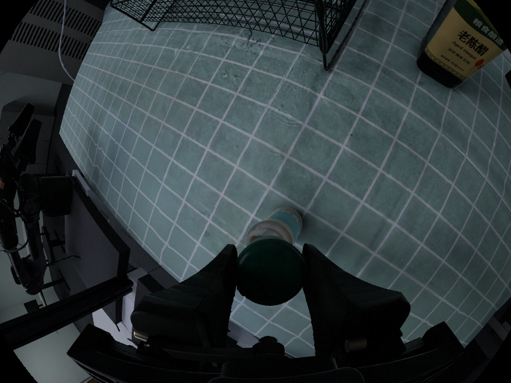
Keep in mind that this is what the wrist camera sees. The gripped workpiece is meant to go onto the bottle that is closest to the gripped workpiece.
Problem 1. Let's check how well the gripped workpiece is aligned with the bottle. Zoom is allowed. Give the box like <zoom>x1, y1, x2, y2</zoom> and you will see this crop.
<zoom>210, 190, 340, 320</zoom>
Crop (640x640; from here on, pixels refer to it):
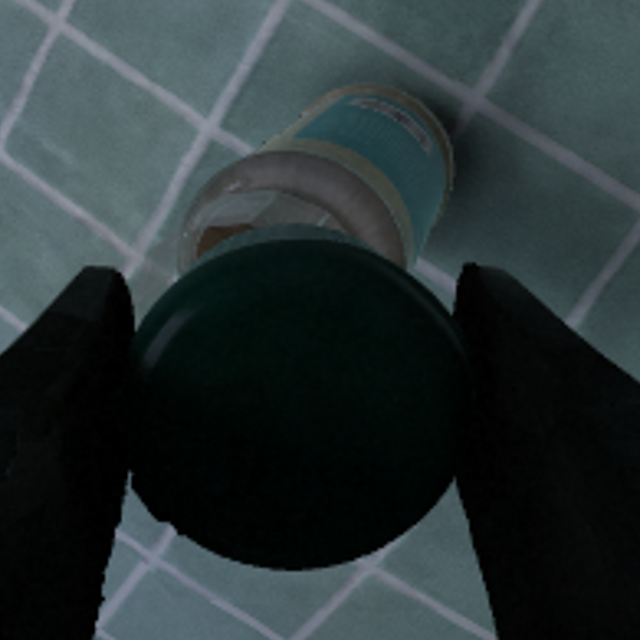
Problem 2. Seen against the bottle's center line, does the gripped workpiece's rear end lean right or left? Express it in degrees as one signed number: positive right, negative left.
15
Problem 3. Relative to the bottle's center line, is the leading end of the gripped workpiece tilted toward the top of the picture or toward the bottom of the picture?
down
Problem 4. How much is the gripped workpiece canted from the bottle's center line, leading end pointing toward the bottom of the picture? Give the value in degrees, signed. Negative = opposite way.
6
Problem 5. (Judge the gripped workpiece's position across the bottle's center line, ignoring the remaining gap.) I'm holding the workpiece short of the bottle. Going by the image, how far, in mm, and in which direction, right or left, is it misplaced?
9.4 mm, right
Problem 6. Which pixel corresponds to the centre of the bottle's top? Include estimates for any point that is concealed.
(238, 325)
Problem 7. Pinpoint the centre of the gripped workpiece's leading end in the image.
(291, 354)
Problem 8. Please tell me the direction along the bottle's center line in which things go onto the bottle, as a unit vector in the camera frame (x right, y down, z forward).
[0.32, -0.07, 0.94]
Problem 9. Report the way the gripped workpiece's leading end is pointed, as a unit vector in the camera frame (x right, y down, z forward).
[0.07, 0.03, 1.00]
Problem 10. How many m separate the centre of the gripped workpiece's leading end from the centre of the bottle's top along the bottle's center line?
0.0081 m
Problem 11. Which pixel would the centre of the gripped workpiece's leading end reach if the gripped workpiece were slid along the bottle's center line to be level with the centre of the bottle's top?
(308, 330)
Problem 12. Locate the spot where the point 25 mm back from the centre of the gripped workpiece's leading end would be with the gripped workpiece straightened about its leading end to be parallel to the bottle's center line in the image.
(225, 451)
